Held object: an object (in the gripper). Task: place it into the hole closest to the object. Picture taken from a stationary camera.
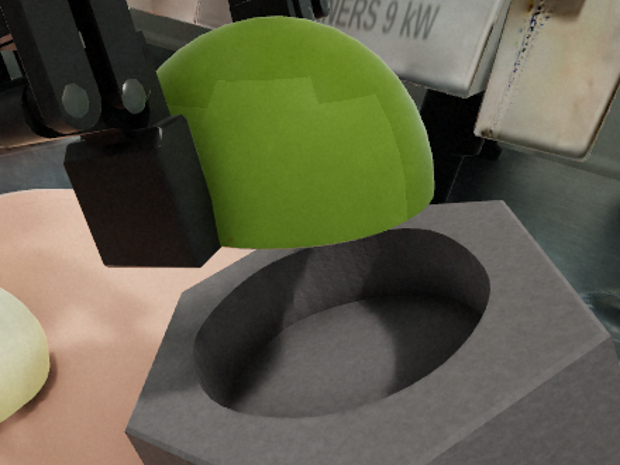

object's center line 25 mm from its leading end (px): [262, 43]
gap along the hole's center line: 27.0 mm
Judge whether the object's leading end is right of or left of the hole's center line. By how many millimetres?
left, 0.8 mm
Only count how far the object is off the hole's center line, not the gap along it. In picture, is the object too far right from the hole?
No
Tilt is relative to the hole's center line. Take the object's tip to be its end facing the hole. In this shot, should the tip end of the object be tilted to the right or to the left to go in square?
It should be tilted to the right.
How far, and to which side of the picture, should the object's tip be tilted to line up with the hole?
20.6° to the right
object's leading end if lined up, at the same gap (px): [272, 183]
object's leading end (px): [266, 182]
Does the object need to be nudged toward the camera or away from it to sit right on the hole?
Toward it
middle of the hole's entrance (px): [326, 305]
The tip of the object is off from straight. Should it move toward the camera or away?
toward
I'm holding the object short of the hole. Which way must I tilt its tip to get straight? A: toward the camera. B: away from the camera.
A
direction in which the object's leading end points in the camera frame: [0.07, 0.94, 0.33]
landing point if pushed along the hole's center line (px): [319, 301]
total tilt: 20.9°
